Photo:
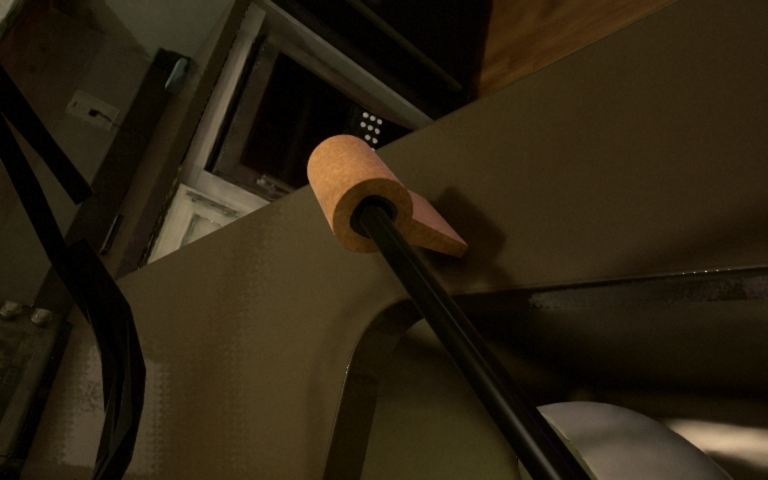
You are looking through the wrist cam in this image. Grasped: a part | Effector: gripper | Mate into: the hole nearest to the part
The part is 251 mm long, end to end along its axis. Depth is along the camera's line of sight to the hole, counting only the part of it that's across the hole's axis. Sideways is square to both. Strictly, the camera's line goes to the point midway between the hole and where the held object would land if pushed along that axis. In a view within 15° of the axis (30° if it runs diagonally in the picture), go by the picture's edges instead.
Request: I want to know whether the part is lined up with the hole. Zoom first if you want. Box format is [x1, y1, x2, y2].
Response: [310, 150, 430, 270]
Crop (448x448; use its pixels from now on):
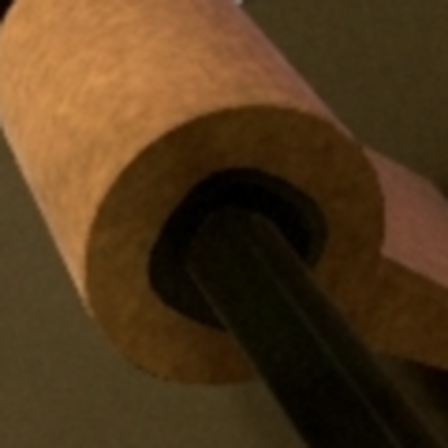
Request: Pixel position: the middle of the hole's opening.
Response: [238, 251]
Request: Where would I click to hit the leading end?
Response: [227, 242]
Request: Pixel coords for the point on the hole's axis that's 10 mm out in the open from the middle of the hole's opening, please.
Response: [274, 305]
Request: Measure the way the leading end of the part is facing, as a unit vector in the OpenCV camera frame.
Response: [-0.36, -0.51, 0.78]
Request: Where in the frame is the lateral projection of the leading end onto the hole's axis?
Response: [250, 269]
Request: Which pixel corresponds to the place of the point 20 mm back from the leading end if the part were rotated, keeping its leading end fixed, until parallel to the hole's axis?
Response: [304, 361]
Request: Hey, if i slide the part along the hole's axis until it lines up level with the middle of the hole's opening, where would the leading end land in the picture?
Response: [216, 225]
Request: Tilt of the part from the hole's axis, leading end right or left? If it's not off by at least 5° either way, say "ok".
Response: ok
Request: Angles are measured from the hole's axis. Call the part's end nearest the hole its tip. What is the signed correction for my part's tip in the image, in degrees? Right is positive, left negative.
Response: 1.6°
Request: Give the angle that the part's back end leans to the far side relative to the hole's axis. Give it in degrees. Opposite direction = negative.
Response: 2.3
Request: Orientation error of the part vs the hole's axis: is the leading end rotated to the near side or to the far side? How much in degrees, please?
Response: 2.3° to the near side
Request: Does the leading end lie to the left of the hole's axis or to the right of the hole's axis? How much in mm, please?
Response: 0.4 mm left
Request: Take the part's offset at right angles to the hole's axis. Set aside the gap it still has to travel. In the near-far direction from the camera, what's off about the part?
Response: It's too near the camera.
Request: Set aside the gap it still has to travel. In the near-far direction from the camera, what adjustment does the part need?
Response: Move it farther from the camera.
